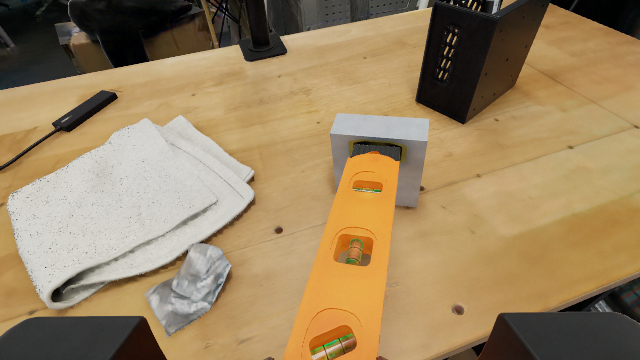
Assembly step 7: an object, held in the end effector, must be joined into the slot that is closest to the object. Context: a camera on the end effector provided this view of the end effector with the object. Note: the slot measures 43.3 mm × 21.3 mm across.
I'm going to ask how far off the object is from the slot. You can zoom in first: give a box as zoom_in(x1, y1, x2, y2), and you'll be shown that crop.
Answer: zoom_in(270, 90, 480, 300)
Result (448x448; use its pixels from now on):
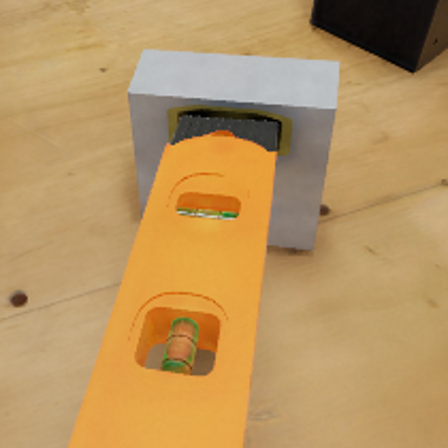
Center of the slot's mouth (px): (228, 130)
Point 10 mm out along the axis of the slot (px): (224, 146)
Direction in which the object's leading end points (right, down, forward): [0.25, -0.62, 0.75]
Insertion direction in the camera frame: [0.26, -0.71, 0.65]
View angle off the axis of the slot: 41.7°
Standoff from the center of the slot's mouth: 4 mm
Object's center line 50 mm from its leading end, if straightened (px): (208, 215)
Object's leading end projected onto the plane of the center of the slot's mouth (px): (230, 120)

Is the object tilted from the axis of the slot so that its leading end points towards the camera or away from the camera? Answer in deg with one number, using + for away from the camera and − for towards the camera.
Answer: 7.7

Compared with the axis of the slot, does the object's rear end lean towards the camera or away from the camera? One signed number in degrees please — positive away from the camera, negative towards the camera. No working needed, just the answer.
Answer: -7.7

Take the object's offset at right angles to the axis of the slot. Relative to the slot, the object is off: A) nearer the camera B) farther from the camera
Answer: A

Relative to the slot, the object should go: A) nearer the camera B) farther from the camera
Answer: B

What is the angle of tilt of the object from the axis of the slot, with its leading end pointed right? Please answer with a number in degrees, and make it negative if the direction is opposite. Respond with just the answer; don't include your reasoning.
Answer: -0.2
